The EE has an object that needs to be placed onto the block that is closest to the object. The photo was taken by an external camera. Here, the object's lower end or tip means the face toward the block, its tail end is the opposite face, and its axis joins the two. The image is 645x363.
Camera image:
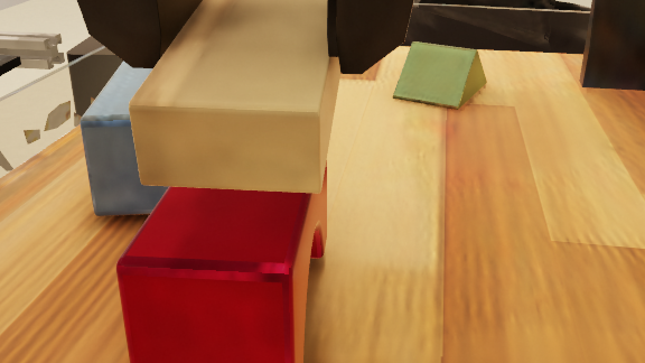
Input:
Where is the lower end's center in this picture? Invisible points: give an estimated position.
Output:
(267, 89)

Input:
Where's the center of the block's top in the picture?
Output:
(241, 180)

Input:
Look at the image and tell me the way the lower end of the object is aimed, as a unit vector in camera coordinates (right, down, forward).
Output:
[0.01, 0.85, 0.52]

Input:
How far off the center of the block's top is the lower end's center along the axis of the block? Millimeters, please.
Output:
21.7 mm

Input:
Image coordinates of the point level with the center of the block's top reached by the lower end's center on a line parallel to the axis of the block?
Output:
(271, 197)

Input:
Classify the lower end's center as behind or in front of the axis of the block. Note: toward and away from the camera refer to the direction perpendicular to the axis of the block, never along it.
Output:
in front

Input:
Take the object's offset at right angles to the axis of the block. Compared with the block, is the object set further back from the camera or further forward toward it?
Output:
Further forward

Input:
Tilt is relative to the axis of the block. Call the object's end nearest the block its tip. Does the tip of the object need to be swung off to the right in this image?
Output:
No.

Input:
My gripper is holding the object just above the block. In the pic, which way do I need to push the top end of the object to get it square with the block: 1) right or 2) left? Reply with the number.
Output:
1

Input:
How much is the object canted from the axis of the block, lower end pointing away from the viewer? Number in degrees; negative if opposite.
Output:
9.6

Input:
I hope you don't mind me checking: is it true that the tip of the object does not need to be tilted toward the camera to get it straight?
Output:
No

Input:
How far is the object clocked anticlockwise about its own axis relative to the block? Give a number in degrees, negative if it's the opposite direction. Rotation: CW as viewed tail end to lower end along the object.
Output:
-0.2

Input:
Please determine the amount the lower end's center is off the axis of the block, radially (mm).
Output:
9.7
